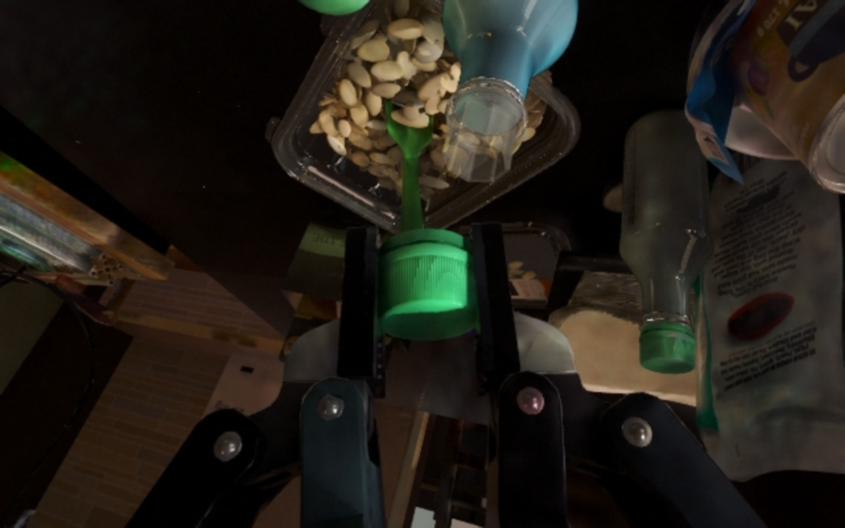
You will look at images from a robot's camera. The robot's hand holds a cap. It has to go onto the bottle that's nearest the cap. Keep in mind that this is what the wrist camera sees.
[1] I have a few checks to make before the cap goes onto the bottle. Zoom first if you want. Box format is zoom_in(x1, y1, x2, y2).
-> zoom_in(310, 50, 640, 380)
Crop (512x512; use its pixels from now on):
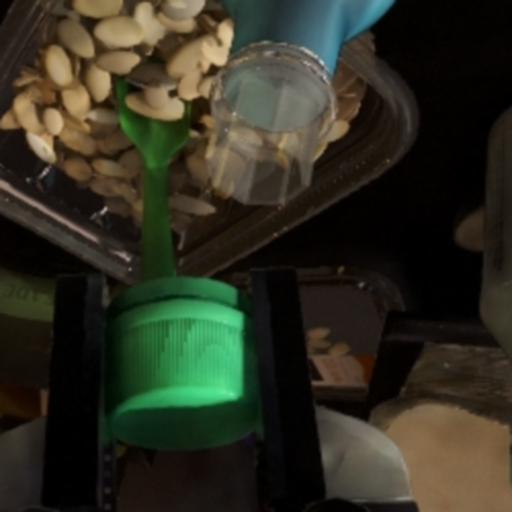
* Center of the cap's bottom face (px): (179, 317)
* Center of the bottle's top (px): (256, 172)
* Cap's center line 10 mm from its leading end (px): (181, 372)
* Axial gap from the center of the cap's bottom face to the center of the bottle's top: 37 mm
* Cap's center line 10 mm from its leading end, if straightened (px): (165, 371)
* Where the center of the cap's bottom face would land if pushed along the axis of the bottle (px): (223, 153)

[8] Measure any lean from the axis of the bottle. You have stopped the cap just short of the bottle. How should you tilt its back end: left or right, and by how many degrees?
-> Left, 15°

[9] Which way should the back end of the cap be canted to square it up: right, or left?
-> It should be canted left.

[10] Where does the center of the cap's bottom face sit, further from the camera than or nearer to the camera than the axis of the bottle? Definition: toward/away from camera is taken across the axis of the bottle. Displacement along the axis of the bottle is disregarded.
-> Nearer
